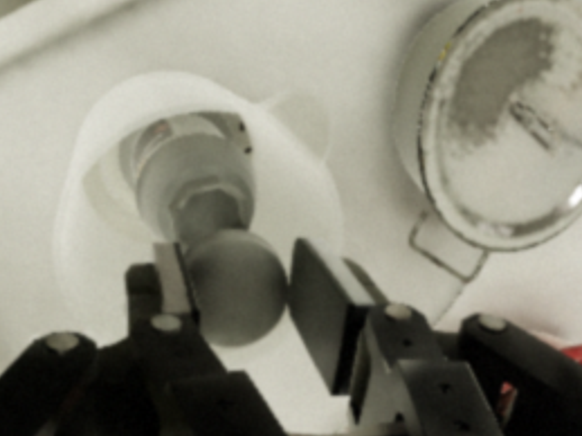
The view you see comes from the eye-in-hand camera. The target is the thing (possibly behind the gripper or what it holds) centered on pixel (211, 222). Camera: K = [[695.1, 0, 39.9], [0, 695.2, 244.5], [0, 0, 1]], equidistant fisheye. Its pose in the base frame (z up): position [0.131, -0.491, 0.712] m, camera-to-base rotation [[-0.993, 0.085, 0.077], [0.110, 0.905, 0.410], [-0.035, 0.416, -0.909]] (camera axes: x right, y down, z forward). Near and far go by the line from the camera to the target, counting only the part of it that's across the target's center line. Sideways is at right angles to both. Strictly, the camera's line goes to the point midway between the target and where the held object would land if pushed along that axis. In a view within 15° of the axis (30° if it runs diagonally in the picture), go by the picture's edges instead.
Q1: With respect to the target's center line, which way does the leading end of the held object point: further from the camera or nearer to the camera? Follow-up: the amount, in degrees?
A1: 9° further
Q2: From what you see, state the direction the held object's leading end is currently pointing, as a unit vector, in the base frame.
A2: [0.00, 0.17, -0.99]
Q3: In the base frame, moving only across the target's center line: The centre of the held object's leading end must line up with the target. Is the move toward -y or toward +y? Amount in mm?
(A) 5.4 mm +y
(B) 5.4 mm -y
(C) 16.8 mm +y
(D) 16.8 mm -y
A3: B
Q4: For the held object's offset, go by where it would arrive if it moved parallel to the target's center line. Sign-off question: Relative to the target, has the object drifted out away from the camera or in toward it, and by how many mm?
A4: Out away from the camera, 4.6 mm
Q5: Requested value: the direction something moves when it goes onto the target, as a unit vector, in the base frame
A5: [0.00, 0.00, -1.00]
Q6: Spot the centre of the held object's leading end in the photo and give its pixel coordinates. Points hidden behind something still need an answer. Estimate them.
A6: (229, 286)
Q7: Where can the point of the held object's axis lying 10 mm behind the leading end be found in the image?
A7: (237, 299)
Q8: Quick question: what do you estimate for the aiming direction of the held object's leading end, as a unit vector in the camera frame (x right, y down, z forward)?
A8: [0.06, -0.26, 0.97]
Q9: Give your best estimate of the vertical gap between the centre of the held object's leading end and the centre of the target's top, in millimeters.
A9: 29.1
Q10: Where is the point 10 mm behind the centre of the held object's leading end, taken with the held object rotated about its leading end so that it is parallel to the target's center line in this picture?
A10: (237, 305)
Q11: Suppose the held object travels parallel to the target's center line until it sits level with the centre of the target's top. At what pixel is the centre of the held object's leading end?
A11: (208, 239)
